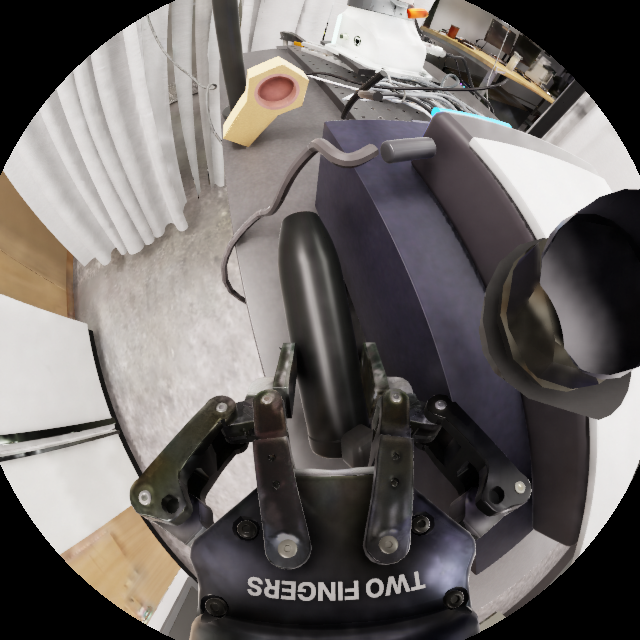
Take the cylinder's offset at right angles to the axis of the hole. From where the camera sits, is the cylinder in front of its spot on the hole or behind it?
behind

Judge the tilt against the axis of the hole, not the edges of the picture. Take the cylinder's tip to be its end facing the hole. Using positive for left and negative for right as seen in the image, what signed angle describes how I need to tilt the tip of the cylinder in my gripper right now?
4°

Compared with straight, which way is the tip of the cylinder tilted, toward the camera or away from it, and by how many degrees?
Toward the camera, 7°

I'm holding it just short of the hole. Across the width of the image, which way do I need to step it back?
To the right.
